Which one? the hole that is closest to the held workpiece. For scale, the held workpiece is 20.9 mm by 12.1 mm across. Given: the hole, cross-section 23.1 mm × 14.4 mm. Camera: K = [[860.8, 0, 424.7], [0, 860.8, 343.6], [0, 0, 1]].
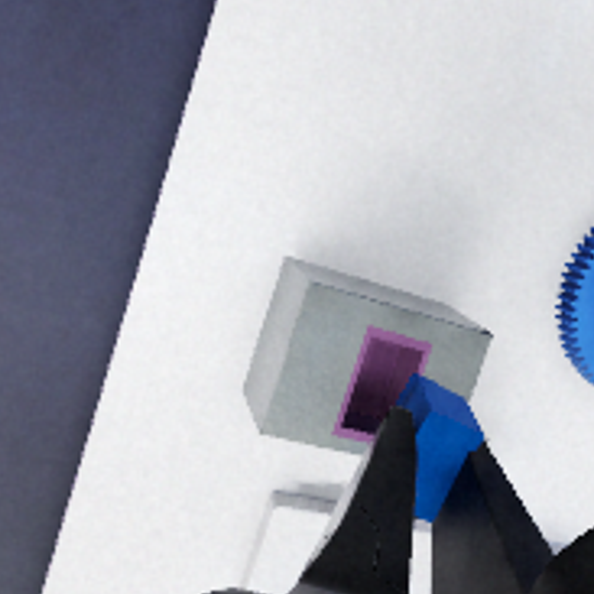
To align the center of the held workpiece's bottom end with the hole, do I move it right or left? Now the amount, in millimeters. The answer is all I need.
0.3 mm left

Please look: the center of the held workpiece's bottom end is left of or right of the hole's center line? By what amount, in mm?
0.3 mm right

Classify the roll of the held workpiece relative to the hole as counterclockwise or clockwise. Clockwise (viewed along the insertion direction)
Clockwise

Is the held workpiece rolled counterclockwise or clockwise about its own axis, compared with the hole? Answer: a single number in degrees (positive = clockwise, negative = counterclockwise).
8

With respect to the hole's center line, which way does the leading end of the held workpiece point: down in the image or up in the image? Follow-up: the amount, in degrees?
4° up

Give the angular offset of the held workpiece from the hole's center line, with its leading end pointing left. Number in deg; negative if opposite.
-9

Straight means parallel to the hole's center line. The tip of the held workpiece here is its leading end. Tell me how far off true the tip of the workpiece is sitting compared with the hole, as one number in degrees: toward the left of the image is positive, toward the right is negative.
-9°

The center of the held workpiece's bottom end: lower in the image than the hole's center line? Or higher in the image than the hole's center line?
Higher

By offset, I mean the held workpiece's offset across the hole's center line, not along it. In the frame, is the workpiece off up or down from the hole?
up

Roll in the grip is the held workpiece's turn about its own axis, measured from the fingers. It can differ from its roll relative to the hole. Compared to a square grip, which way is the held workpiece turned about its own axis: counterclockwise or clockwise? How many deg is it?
6° clockwise

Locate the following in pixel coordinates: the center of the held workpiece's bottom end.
(410, 410)

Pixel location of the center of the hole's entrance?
(383, 389)

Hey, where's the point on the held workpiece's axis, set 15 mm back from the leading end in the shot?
(421, 442)

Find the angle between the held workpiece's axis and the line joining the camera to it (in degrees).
26

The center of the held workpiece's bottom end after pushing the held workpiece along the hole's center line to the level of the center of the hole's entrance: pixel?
(384, 381)
